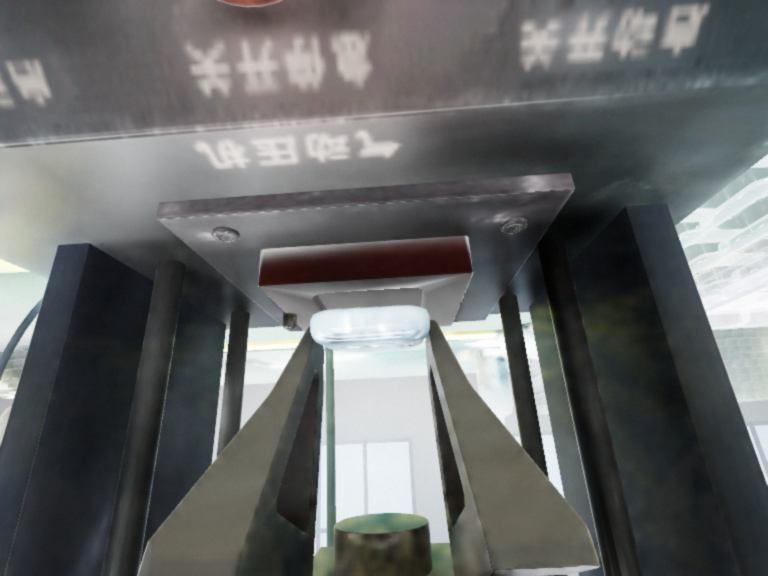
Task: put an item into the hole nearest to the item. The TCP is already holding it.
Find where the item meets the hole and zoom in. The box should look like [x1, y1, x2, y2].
[220, 70, 610, 460]
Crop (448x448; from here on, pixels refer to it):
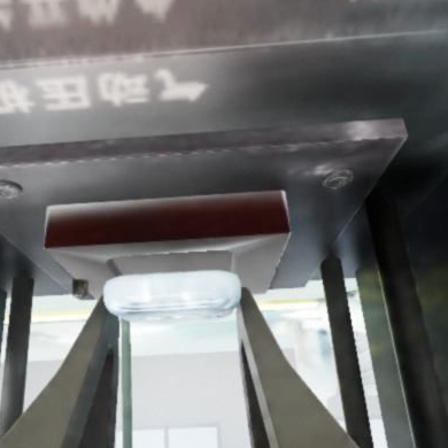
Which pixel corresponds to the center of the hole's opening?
(175,275)
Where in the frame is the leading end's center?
(174,284)
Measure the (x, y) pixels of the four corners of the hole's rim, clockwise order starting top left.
(100,257), (239,249), (233,289), (128,295)
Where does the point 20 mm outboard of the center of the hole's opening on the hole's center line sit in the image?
(177,325)
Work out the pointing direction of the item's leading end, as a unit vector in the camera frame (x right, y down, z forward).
[-0.05, -0.97, 0.24]
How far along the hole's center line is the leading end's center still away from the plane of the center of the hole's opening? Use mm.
13.5 mm
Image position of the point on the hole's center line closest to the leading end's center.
(176,309)
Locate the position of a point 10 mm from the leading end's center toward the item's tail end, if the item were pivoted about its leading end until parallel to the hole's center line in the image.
(175,315)
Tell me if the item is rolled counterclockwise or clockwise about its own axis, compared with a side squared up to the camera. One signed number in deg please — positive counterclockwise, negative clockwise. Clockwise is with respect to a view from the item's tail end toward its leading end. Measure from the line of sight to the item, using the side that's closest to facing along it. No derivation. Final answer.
3.3
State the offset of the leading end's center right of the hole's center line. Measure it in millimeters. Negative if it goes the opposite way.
-0.4
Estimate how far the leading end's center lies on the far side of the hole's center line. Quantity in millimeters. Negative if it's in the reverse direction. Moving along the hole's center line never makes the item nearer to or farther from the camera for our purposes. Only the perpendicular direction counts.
-33.6
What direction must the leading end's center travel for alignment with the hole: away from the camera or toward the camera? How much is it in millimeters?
away, 33.6 mm
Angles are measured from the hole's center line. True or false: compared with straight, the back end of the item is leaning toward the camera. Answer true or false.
false
